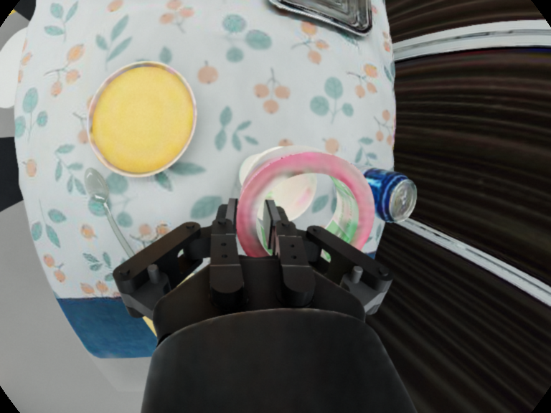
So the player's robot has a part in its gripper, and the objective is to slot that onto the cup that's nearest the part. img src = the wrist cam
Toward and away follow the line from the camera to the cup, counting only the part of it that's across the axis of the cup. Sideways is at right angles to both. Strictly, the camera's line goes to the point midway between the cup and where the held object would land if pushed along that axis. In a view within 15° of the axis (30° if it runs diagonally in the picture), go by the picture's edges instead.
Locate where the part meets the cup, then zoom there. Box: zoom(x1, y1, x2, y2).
zoom(200, 100, 390, 290)
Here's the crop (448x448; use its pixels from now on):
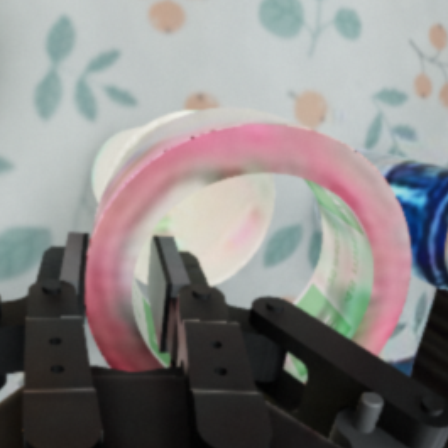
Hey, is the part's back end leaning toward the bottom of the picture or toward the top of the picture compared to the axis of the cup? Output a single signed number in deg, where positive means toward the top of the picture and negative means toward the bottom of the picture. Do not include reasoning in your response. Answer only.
-10
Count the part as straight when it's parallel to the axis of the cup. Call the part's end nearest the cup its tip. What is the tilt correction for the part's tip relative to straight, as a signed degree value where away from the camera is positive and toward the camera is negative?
-10°
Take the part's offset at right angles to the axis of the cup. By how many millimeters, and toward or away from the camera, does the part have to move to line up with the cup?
11 mm toward the camera.
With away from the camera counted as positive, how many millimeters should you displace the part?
-11 mm
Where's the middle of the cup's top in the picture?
(194, 204)
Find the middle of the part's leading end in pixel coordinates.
(228, 246)
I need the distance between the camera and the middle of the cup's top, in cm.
22.0 cm
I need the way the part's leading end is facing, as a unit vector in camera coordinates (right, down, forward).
[-0.12, -0.35, 0.93]
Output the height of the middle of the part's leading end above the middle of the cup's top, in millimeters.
23 mm
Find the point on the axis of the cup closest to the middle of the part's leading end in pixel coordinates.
(217, 216)
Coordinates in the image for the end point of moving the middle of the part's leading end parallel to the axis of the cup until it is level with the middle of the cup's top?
(205, 231)
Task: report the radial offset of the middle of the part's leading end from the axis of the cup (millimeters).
13 mm
